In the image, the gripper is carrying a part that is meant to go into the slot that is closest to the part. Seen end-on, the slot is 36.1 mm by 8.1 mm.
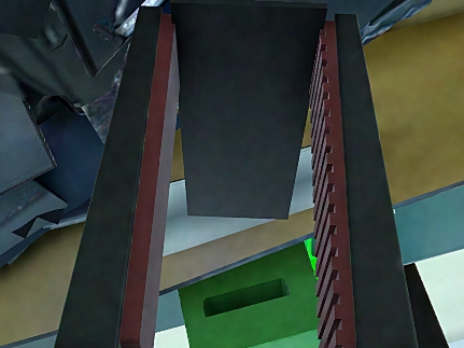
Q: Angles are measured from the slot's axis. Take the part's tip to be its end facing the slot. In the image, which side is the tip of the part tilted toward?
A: Left
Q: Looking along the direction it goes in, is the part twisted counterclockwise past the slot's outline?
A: No.
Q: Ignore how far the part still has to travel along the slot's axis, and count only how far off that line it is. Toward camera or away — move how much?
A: 4 mm away from the camera.
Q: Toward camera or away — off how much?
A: 4 mm toward the camera.
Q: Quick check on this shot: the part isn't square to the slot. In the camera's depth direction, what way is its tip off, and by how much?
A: Away from the camera, 2.2°
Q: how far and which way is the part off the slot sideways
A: 4 mm right
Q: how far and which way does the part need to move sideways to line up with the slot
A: 4 mm left
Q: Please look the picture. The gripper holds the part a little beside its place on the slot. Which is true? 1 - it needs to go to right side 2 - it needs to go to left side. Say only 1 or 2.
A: 2
